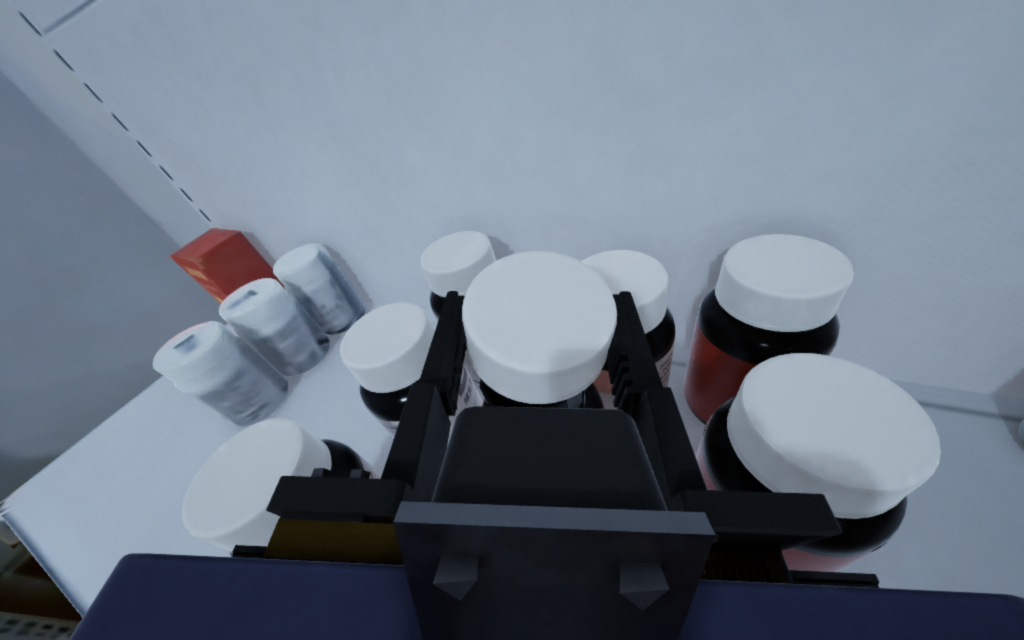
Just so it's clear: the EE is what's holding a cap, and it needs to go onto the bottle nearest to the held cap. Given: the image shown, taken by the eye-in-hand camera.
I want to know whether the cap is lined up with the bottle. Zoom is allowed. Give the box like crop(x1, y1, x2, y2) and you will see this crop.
crop(410, 260, 680, 530)
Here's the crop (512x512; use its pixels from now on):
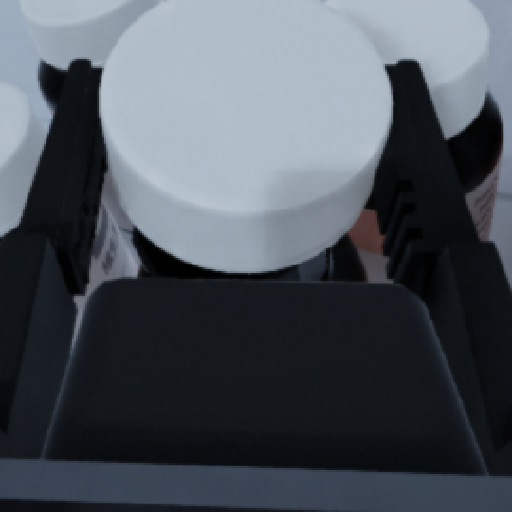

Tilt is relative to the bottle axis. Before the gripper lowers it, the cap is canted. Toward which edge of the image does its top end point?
Right

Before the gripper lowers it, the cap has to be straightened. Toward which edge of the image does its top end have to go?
Left

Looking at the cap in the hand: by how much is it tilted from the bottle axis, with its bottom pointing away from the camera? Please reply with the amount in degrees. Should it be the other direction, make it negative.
12.3

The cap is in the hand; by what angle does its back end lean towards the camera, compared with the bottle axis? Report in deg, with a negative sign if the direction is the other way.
12.3

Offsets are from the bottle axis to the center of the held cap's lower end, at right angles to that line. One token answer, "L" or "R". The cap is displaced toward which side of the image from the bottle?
R

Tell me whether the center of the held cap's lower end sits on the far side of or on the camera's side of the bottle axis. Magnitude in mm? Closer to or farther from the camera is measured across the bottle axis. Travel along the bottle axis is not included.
camera's side, 7.5 mm

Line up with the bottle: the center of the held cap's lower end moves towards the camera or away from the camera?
away
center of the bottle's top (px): (224, 213)
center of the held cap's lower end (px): (240, 147)
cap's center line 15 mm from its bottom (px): (243, 98)
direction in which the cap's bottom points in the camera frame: [0.02, 0.58, 0.81]
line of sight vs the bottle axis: 38.6°
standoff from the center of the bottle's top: 26.5 mm
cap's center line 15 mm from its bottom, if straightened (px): (225, 87)
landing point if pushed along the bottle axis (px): (261, 232)
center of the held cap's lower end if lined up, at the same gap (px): (199, 129)
